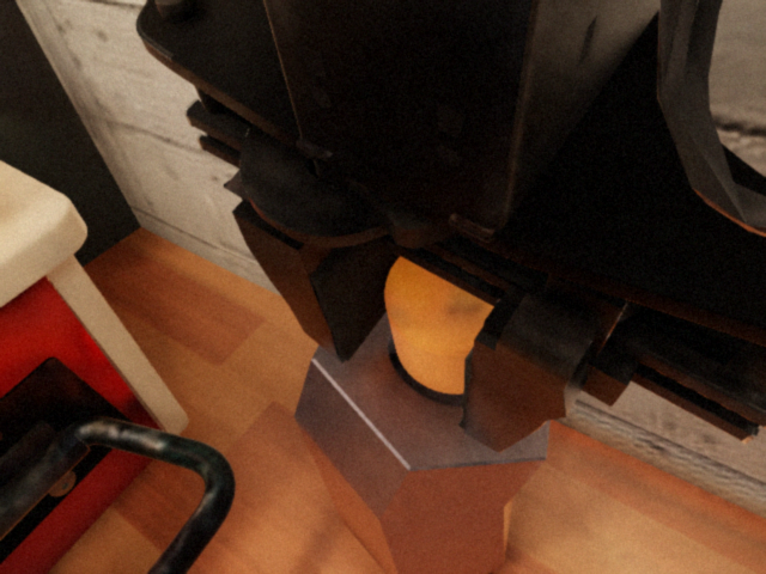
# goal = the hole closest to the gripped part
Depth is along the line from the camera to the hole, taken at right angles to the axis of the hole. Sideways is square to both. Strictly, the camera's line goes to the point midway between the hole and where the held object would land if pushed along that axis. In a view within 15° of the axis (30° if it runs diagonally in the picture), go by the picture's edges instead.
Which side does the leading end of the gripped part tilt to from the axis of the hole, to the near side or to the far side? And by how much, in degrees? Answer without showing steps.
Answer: 25 degrees to the far side
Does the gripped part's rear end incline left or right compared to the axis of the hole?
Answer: left
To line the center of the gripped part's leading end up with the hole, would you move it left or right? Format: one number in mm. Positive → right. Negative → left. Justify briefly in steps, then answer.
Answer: Leading end at (453, 339), hole at (444, 356)
Gap along the axis ≈ 6.1 mm
Pushed straight in, it lands at (444, 355)
Its miss has a component of 0.3 px right
Scale that way ≈ 4.24 px/mm
Offset = 0.3 / 4.24 = 0.1 mm
Final answer: -0.1
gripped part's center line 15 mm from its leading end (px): (453, 311)
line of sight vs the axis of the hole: 44 degrees
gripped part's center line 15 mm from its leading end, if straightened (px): (477, 295)
